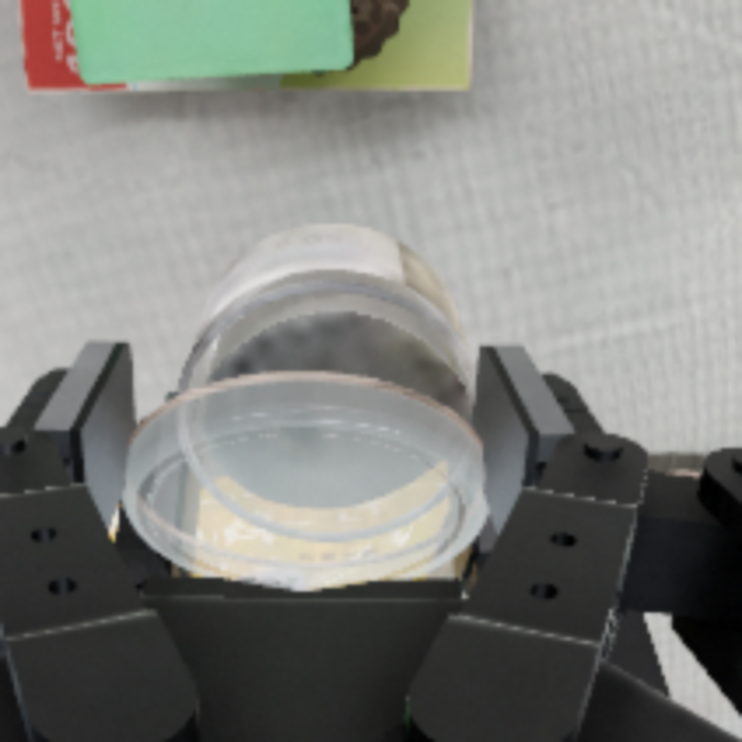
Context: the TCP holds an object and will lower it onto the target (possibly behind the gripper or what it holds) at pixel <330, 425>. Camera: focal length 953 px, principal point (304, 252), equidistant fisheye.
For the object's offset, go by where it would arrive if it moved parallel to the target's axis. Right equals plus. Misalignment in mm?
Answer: -4 mm
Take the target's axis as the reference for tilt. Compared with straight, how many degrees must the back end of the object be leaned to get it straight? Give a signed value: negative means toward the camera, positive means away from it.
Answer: -22°
